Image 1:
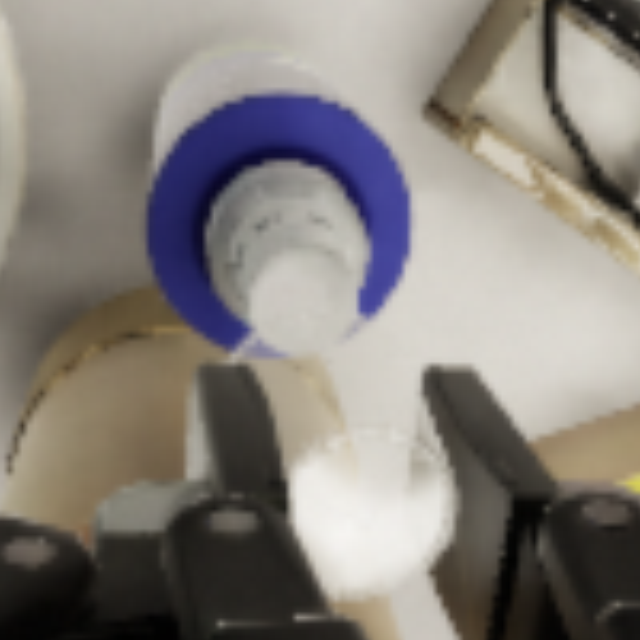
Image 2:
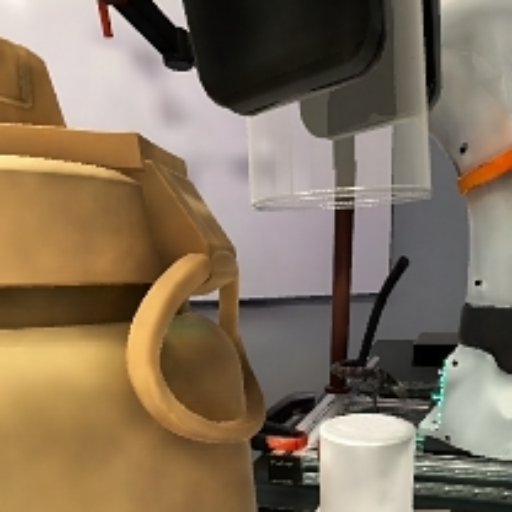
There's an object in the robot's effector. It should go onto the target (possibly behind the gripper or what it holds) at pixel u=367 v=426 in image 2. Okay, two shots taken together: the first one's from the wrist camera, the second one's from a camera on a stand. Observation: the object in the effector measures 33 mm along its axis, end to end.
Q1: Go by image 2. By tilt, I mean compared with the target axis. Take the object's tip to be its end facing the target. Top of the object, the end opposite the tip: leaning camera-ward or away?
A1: Camera-ward

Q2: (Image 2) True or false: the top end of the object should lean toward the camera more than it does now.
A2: False

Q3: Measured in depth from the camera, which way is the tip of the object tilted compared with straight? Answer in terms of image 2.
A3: Away from the camera

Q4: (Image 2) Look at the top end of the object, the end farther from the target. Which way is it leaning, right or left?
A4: Left

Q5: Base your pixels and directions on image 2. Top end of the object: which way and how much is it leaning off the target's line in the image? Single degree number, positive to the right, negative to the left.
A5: -2°

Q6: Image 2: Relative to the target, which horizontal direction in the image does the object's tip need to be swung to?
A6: Left

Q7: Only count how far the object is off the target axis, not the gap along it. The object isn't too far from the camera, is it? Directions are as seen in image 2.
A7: Yes, it is.

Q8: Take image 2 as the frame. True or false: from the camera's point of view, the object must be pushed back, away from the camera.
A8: False

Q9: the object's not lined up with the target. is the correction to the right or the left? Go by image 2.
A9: to the right
